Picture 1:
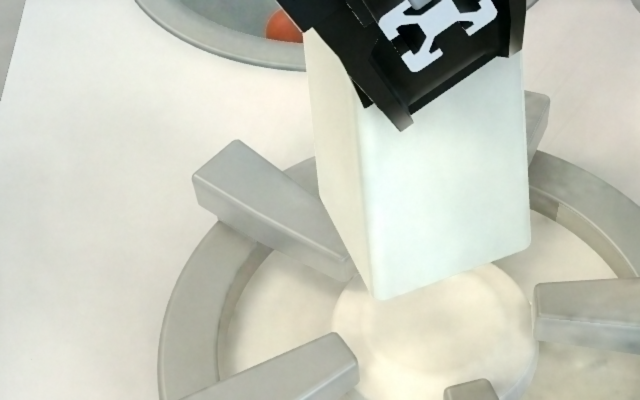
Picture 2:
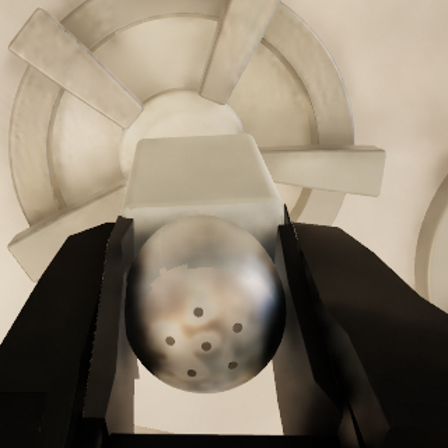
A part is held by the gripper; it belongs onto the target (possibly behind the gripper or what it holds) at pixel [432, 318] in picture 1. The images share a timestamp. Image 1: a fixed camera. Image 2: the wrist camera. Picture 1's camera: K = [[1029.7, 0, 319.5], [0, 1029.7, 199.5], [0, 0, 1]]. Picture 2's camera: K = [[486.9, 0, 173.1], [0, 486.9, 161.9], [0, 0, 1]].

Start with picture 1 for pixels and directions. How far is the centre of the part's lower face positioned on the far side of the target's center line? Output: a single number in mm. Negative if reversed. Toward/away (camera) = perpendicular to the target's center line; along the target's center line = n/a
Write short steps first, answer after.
Leading end at [421, 218], target at [432, 318]
Gap along the axis ≈ 38.6 mm
Pushed straight on, it lands at [421, 325]
Its miss has a component of 7.7 px towards the camera
Scale that way ≈ 3.6 px/mm
Offset = 7.7 / 3.6 = 2.1 mm
Answer: -2.1
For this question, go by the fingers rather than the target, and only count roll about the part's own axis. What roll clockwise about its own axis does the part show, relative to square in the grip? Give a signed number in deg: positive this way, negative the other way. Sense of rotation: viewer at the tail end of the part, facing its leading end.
-2
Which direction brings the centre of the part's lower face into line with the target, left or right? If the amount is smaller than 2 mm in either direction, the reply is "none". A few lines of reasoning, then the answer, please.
Leading end at [421, 218], target at [432, 318]
Gap along the axis ≈ 38.6 mm
Pushed straight on, it lands at [421, 325]
Its miss has a component of 10.9 px left
Scale that way ≈ 4.35 px/mm
Offset = 10.9 / 4.35 = 2.5 mm
Answer: right
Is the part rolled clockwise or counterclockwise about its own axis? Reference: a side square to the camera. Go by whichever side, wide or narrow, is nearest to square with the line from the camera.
counterclockwise
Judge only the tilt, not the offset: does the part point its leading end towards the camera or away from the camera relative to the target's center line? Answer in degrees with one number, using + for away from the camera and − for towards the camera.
-3
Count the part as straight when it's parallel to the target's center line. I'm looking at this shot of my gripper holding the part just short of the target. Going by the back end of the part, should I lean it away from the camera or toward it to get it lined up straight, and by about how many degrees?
Toward the camera, 3°
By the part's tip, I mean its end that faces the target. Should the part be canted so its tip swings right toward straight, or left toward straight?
Left
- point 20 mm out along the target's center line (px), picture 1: [433, 265]
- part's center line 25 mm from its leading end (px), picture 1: [414, 127]
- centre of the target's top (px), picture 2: [184, 157]
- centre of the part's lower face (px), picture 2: [197, 192]
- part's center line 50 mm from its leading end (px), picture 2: [203, 266]
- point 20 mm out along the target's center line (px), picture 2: [188, 168]
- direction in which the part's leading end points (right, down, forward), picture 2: [0.02, -0.22, 0.97]
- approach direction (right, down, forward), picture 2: [-0.04, -0.20, 0.98]
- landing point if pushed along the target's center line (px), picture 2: [187, 165]
